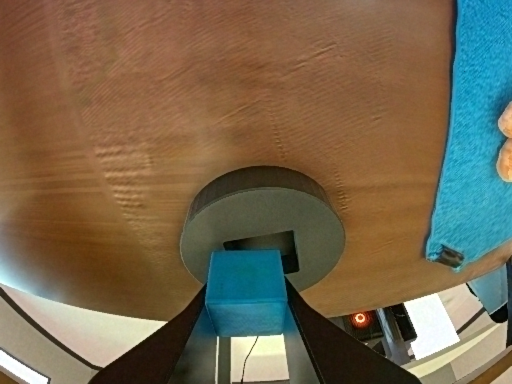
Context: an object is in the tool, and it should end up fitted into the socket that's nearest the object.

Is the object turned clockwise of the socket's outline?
Yes.

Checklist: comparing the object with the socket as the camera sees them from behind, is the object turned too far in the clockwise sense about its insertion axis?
Yes

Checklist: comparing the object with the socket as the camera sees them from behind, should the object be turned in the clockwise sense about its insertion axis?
No

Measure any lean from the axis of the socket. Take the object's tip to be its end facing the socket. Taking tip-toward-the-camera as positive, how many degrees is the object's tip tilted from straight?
-5 degrees

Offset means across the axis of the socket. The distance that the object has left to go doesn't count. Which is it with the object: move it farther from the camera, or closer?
Move it farther from the camera, 2.3 mm.

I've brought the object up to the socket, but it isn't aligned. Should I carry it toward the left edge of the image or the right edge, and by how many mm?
The right edge, 8.7 mm

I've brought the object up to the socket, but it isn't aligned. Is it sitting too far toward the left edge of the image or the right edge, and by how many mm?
The left edge, 8.7 mm

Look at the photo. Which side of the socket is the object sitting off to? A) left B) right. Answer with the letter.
A
